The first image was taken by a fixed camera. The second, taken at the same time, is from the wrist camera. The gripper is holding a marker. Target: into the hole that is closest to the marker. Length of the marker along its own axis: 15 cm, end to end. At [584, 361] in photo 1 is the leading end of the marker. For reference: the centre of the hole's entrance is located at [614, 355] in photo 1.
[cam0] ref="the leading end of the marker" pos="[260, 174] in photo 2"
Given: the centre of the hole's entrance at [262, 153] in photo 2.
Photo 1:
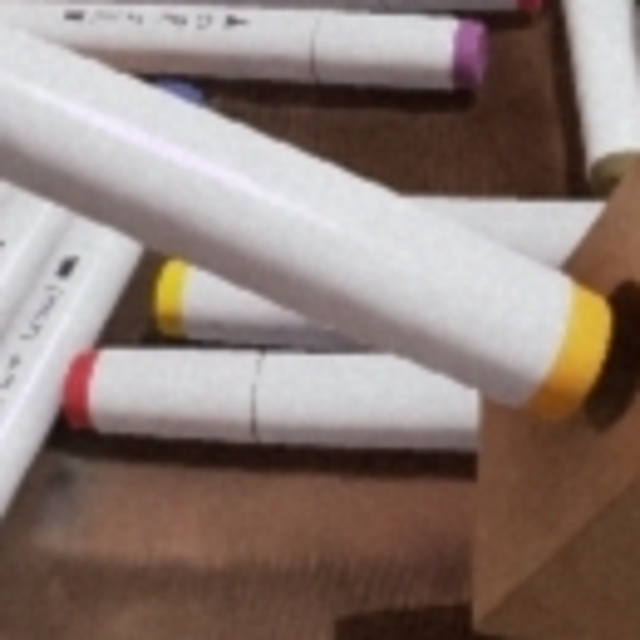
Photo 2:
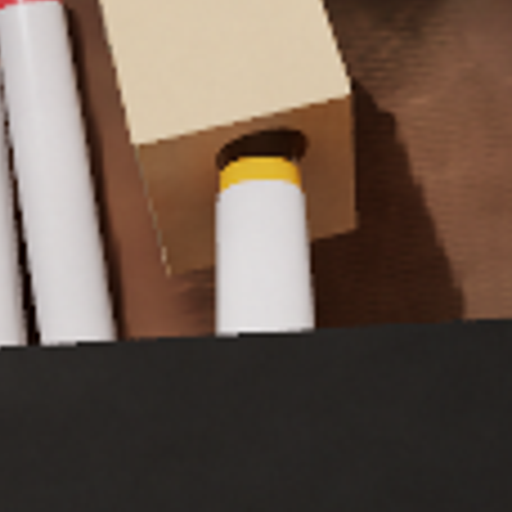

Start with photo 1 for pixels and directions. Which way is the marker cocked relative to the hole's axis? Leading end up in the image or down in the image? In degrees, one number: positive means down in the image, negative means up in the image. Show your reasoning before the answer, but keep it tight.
Leading end at [584, 361]
50 mm back along its center line: [175, 177]
If it were straight, that would be at [151, 247]
The difference has a component of 75.6 px up in the image
At about 9.47 px/mm, that's 75.6 / 9.47 = 8.0 mm
Its rear end leans asin(8.0 / 50) = 9° that way, so its leading end points down in the image
So: 9

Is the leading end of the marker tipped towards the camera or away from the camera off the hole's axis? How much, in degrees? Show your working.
If it were straight, the marker would be seen about 66° from end-on
It's seen about 72° from end-on
Its rear end leans 72 - 66 = 6° away from the camera, so its leading end points towards the camera
So: towards, 6 deg

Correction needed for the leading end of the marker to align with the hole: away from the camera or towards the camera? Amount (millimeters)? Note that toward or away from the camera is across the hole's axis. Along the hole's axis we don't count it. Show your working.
Photo 1: leading end at [584, 361], hole at [614, 355]
Photo 2: leading end at [260, 174], hole at [262, 153]
Let g be the gap along the axis, d the offset away from photo 1's camera, and s the offset downward in photo 1
s ≈ 1.5 mm
In photo 1 it looks 3.2 mm out along the axis: 0.9 g + 0.43 d = 3.2
In photo 2 it looks -1.4 mm across the axis (right is positive): -0.7 d + 0.71 s = -1.4
Solving: g = 1.9 mm, d = 3.5 mm
So: towards, 3.5 mm

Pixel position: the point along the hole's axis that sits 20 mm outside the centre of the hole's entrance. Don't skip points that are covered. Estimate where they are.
[449, 312]

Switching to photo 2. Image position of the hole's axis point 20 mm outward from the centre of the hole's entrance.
[289, 248]

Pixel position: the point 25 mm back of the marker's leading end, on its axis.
[264, 298]

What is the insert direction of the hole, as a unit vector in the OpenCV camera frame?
[-0.28, -0.78, 0.57]

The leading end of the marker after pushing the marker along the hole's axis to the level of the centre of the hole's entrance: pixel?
[257, 165]

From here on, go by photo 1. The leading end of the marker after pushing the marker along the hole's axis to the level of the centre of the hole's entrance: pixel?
[598, 365]

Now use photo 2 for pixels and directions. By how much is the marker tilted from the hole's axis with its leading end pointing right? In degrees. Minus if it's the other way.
11

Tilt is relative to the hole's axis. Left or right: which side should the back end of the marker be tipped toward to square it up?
Right

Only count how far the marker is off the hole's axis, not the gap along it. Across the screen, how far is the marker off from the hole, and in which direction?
1.4 mm to the left

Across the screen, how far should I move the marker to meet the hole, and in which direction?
1.4 mm to the right
